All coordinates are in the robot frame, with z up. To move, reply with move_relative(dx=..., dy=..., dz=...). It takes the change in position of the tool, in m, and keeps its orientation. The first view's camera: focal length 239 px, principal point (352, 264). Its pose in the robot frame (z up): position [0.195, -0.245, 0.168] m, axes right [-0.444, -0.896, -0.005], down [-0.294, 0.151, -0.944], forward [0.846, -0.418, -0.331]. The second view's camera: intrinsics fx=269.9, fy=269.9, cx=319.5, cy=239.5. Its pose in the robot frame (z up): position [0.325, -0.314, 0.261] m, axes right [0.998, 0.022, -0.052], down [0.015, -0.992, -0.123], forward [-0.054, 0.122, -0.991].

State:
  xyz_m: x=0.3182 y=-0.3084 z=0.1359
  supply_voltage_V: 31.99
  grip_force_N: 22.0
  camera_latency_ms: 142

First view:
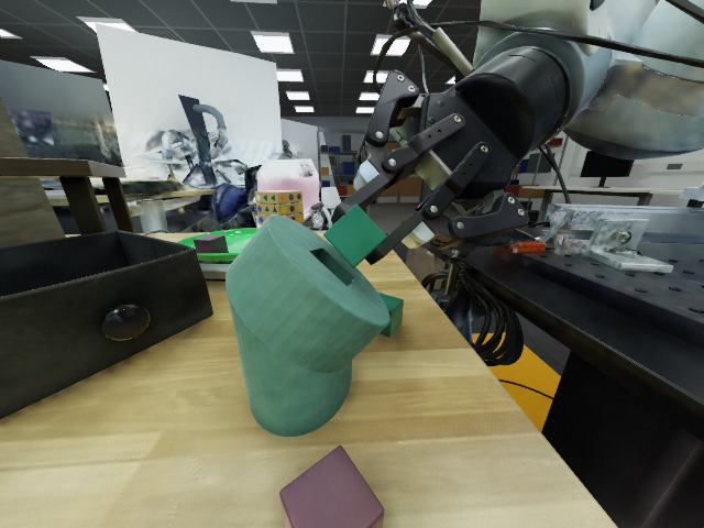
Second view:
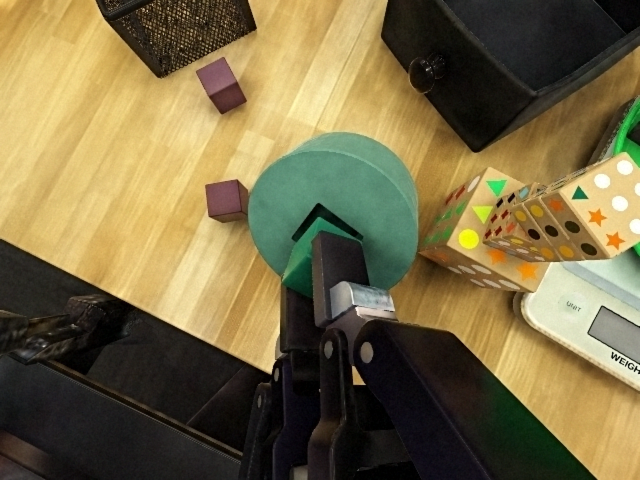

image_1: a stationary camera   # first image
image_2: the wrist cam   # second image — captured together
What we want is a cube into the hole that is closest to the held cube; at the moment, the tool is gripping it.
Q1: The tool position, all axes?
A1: x=0.3182 y=-0.3084 z=0.1359

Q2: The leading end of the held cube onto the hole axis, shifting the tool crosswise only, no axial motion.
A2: move_relative(dx=-0.0028, dy=-0.0008, dz=-0.0016)

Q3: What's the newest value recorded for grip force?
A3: 22.0 N

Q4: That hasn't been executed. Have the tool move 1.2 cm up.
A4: move_relative(dx=0.0000, dy=0.0000, dz=0.0120)
